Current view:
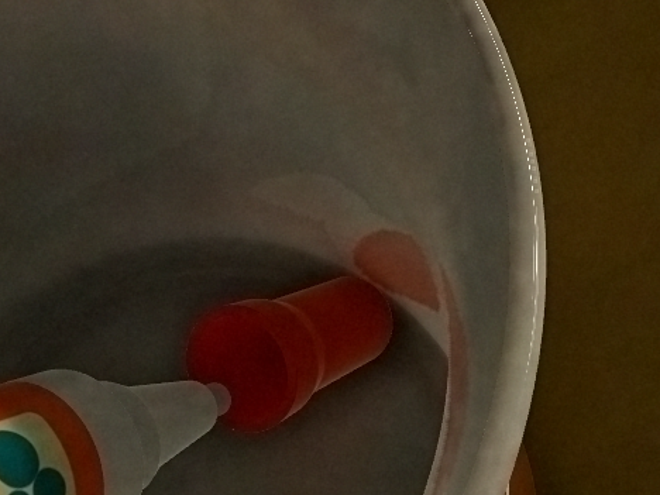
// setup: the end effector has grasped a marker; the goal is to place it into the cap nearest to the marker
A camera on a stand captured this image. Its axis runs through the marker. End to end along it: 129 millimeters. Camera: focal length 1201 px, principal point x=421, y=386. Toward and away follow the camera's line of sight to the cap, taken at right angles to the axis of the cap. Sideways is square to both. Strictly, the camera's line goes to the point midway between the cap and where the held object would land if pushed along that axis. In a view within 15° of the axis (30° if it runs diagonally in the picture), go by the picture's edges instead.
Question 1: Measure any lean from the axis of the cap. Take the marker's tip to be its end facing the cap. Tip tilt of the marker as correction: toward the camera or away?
As correction, the tip should be tilted 2.2° toward the camera.

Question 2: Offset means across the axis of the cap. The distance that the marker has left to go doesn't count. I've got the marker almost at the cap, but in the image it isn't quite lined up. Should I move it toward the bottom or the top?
top

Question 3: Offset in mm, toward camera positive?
-0.8 mm

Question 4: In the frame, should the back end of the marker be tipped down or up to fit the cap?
down
